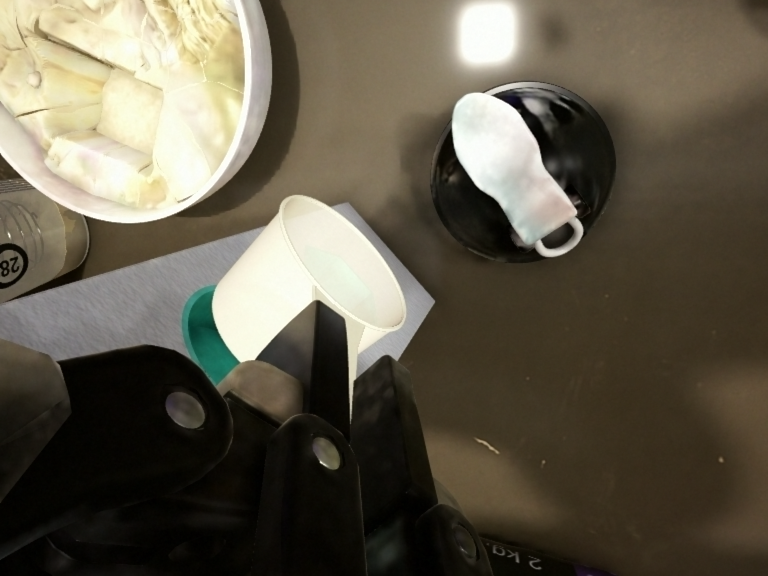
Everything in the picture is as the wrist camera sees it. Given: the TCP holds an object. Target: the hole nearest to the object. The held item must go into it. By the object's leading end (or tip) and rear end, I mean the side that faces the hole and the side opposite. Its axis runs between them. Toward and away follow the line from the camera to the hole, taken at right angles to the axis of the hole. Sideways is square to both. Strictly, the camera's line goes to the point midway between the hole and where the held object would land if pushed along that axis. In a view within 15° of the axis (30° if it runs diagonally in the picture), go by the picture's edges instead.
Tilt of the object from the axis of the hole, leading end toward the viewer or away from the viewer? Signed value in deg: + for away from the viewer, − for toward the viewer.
-1
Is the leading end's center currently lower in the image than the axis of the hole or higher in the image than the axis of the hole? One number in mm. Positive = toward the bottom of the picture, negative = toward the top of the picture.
-0.4
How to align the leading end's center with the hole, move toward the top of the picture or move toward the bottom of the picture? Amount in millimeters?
0.4 mm down
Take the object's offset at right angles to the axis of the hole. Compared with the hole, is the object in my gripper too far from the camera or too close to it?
It's too far from the camera.
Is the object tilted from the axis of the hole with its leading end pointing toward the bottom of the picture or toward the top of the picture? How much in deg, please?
1 degree up
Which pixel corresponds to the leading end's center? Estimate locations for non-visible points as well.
(270, 332)
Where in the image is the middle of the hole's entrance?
(255, 347)
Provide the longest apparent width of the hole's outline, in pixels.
148
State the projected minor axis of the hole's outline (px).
93
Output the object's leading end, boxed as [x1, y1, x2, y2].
[210, 278, 321, 391]
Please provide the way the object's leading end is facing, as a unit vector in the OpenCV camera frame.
[-0.71, 0.60, 0.37]
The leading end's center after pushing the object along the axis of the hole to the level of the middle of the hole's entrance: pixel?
(257, 344)
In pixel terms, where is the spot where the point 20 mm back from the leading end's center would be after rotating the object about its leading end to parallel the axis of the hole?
(310, 294)
